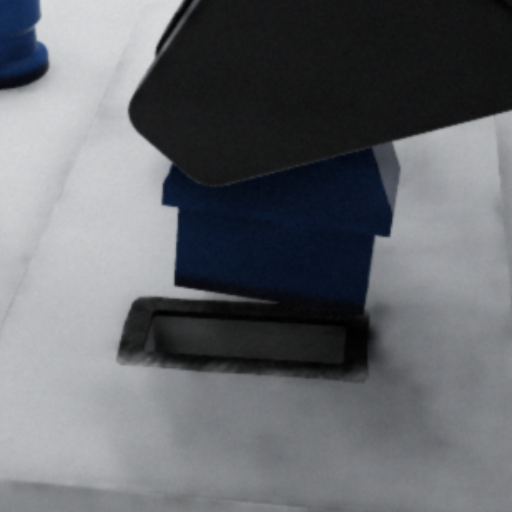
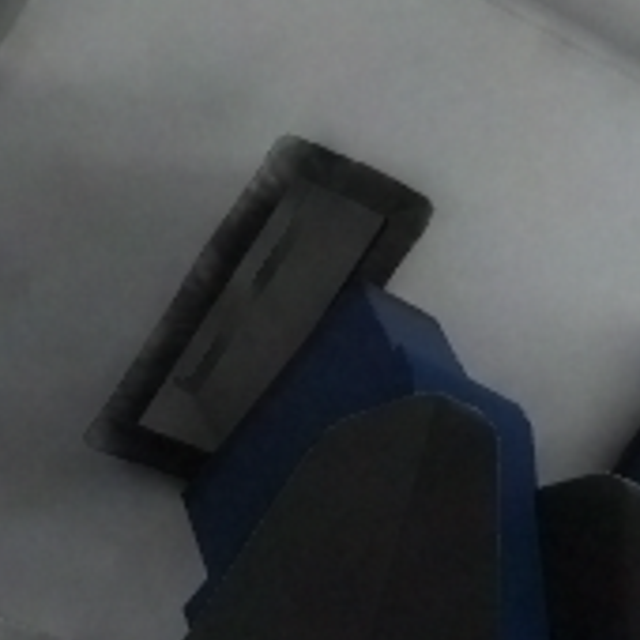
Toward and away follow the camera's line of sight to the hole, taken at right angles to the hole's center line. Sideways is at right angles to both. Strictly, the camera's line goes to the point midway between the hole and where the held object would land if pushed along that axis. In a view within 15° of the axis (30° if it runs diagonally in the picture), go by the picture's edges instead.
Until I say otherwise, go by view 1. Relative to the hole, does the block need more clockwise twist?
No.

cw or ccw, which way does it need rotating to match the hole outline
ccw

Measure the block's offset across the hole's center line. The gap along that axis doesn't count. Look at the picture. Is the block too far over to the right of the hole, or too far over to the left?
right

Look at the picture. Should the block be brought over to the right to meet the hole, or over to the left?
left

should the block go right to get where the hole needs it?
no

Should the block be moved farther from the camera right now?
No

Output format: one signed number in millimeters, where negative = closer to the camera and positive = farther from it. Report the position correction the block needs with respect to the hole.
-3.2

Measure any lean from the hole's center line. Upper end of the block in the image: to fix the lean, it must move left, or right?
left

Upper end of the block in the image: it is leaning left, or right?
right
